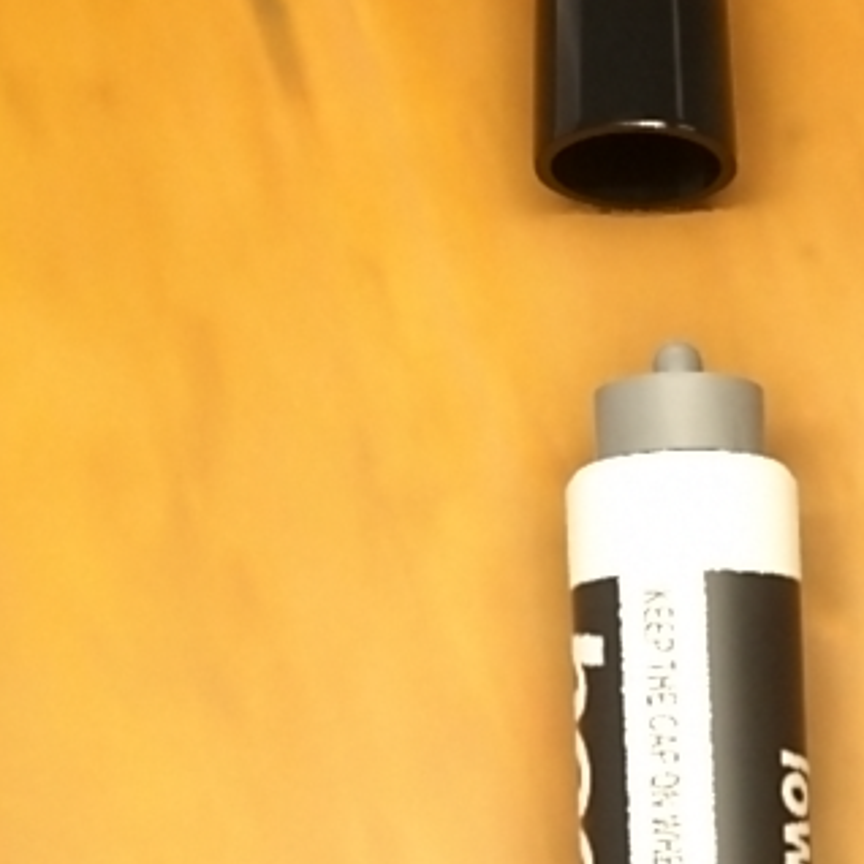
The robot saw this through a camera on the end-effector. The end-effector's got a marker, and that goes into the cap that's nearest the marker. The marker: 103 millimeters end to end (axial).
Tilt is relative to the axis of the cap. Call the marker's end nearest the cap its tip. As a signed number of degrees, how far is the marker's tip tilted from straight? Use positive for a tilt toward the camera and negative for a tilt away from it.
+3°
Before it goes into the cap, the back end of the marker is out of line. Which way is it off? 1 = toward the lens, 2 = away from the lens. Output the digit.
2
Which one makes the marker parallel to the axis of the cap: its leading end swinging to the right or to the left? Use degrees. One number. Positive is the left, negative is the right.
-1
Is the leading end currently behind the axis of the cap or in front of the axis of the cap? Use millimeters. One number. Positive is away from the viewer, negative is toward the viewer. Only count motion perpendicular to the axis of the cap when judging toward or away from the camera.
-7
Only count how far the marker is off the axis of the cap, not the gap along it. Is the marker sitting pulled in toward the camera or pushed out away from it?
Pulled in toward the camera, 7 mm.
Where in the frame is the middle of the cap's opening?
(636, 168)
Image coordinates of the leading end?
(676, 340)
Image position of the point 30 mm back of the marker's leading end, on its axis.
(692, 721)
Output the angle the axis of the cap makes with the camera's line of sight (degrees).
67°
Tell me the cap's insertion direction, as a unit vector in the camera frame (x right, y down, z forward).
[-0.04, -0.99, 0.12]
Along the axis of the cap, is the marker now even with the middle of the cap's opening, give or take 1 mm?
no
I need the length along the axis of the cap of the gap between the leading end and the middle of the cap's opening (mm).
17 mm
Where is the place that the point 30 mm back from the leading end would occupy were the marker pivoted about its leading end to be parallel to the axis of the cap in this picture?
(688, 718)
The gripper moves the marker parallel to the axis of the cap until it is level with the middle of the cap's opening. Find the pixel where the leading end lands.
(670, 130)
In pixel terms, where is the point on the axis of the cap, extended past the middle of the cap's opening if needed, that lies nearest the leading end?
(642, 370)
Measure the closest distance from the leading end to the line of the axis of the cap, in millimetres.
8 mm
